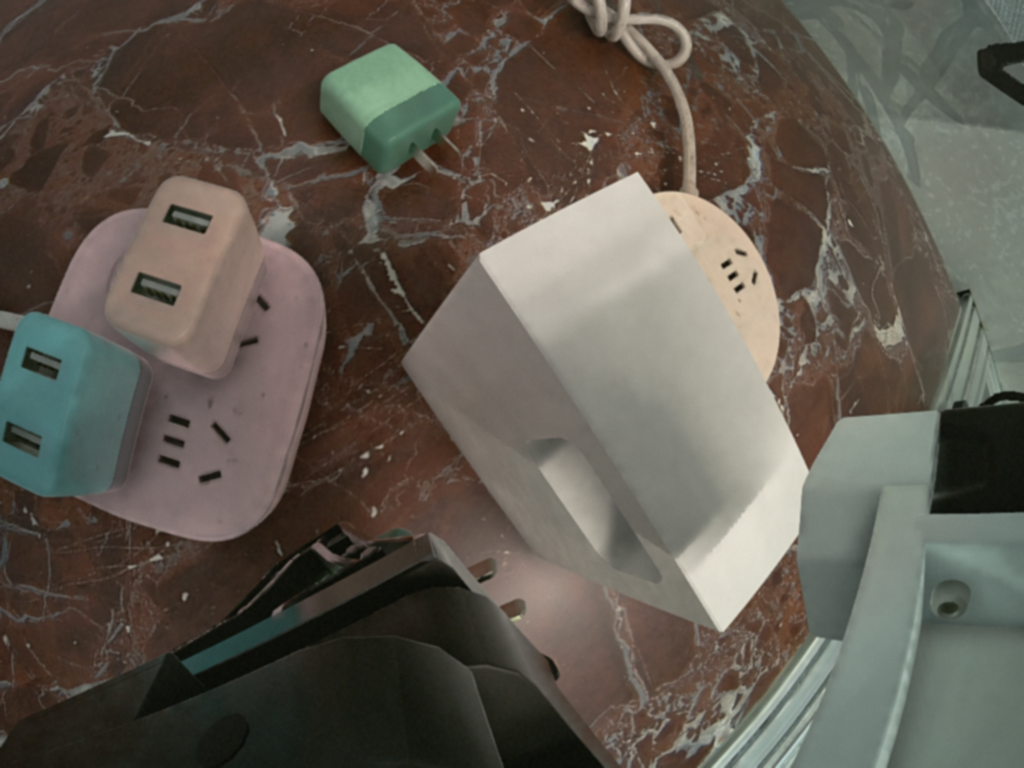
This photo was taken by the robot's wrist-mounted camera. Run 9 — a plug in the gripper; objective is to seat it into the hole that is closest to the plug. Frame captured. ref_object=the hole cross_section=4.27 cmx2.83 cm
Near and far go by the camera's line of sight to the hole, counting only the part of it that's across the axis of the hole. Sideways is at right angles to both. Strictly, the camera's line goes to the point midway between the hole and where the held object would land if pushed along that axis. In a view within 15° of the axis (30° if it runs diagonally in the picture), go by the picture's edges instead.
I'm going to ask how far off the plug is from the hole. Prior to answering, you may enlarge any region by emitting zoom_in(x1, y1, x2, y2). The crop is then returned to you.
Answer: zoom_in(460, 360, 740, 640)
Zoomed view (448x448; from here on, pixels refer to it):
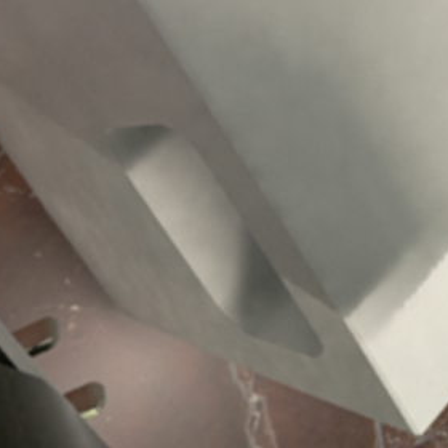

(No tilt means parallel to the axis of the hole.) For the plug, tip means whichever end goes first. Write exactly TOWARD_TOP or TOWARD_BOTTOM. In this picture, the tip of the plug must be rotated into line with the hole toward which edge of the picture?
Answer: TOWARD_TOP

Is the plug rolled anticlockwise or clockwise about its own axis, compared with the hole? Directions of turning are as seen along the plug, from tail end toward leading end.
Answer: Clockwise

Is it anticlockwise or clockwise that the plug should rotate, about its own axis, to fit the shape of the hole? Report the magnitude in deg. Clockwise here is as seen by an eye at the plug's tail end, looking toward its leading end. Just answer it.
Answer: Anticlockwise, 8°

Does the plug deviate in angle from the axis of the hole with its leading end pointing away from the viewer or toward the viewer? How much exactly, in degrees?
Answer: Toward, 22°

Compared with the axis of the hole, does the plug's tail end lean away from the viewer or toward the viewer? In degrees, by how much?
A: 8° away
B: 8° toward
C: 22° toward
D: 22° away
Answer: D

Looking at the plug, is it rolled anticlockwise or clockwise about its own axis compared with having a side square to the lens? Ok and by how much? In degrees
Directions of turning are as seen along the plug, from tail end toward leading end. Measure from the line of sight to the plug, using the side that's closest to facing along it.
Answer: Clockwise, 33°

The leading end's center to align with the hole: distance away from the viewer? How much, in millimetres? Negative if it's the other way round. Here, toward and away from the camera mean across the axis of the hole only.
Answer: 2.6
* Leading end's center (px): (81, 361)
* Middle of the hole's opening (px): (211, 244)
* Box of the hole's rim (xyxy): [95, 122, 337, 365]
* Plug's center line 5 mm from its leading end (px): (49, 376)
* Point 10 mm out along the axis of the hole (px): (161, 288)
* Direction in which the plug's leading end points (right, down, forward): [0.88, -0.48, -0.07]
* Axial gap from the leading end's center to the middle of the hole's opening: 25.8 mm
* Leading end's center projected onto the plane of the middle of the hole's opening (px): (219, 243)
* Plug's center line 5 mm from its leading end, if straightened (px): (53, 385)
